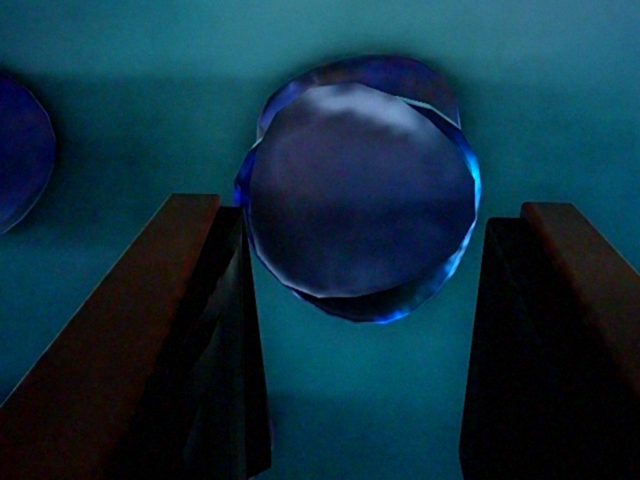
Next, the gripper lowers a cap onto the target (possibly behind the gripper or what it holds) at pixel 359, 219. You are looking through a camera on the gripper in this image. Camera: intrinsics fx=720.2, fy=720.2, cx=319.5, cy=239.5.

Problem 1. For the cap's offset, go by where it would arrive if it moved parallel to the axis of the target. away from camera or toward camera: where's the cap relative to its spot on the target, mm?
toward camera, 3.4 mm
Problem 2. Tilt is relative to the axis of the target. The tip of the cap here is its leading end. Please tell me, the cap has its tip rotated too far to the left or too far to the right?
Too far to the left.
